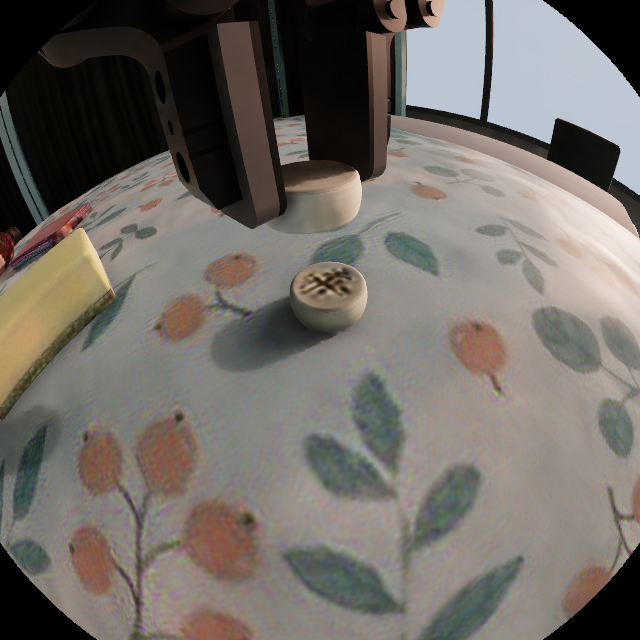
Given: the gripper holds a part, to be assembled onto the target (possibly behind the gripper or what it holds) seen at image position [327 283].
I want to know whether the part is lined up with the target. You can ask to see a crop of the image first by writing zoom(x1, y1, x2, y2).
zoom(200, 120, 420, 340)
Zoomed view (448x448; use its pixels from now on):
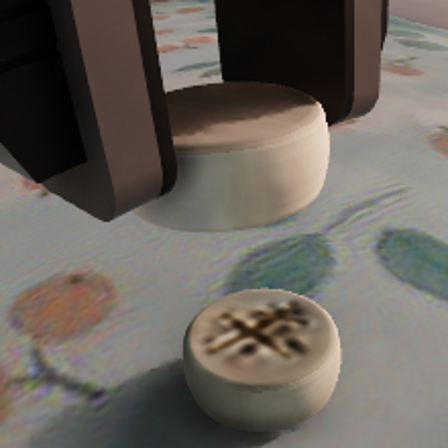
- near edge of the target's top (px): (265,389)
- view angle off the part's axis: 64 degrees
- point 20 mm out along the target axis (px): (252,215)
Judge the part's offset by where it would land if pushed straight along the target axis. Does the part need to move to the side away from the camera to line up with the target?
Yes
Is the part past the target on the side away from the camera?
No
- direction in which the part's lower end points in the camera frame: [0.07, 0.64, 0.76]
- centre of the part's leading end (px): (223,185)
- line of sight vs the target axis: 49 degrees
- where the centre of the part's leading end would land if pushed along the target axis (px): (239,342)
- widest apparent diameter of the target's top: 156 px
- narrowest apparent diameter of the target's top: 103 px
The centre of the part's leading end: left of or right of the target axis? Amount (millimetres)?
3.2 mm left
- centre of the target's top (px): (260,331)
